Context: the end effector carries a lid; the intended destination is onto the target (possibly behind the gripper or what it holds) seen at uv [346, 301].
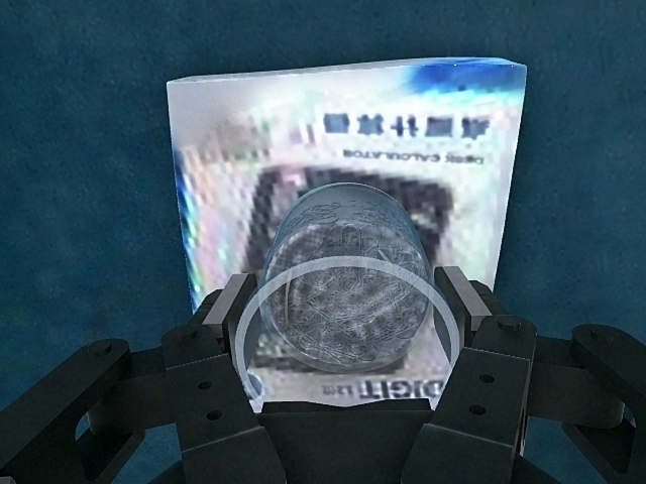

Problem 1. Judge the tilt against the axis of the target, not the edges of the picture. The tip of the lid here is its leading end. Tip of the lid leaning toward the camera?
Yes
